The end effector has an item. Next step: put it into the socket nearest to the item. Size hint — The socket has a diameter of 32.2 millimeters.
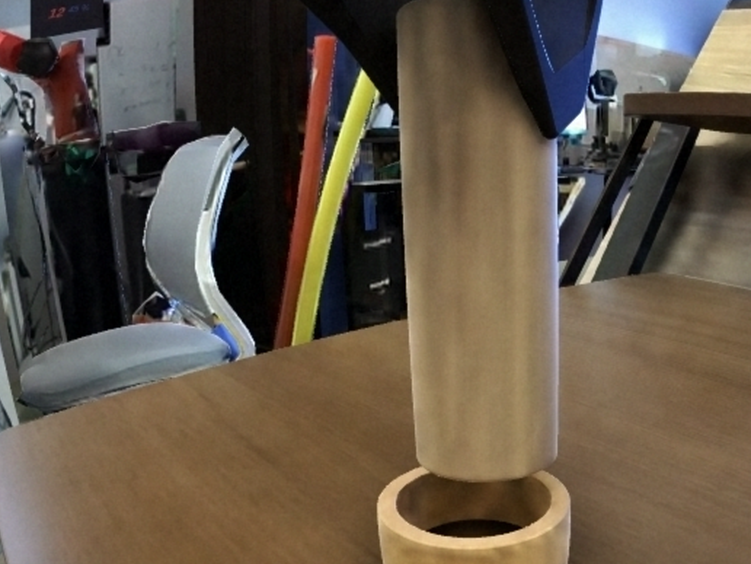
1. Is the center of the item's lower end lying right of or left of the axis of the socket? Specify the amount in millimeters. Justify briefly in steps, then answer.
Lower end at (487, 454), socket at (473, 497)
Gap along the axis ≈ 8.4 mm
Pushed straight in, it lands at (487, 490)
Its miss has a component of 14.6 px right
Scale that way ≈ 4.72 px/mm
Offset = 14.6 / 4.72 = 3.1 mm
Answer: Right, 3.1 mm
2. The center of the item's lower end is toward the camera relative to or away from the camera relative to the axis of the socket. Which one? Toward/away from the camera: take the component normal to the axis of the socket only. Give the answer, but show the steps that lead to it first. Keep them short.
Lower end at (487, 454), socket at (473, 497)
Gap along the axis ≈ 8.4 mm
Pushed straight in, it lands at (487, 490)
Its miss has a component of 6.3 px away from the camera
Scale that way ≈ 2.17 px/mm
Offset = 6.3 / 2.17 = 2.9 mm
Answer: Away
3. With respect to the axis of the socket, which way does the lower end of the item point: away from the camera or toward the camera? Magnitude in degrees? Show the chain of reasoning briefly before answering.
If it were straight, the item would be seen about 66° from end-on
It's seen about 68° from end-on
Its tail end leans 68 - 66 = 2° away from the camera, so its lower end points toward the camera
Answer: Toward, 2°
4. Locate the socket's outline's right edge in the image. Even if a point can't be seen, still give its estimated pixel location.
(551, 495)
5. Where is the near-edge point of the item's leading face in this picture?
(488, 483)
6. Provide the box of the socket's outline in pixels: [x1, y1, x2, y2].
[396, 464, 551, 537]
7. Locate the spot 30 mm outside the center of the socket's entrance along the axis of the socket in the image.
(469, 359)
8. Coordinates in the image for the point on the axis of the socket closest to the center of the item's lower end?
(472, 461)
